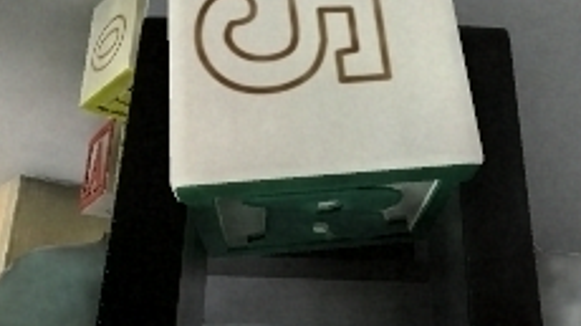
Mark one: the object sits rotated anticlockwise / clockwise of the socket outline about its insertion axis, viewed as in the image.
anticlockwise

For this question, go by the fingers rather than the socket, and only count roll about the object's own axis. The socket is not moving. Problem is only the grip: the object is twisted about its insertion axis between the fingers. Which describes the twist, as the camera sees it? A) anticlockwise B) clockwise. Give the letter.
A

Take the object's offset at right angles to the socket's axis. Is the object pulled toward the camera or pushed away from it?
pulled

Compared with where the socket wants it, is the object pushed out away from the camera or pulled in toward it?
Pulled in

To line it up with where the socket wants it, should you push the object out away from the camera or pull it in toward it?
Push out

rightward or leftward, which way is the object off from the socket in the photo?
leftward
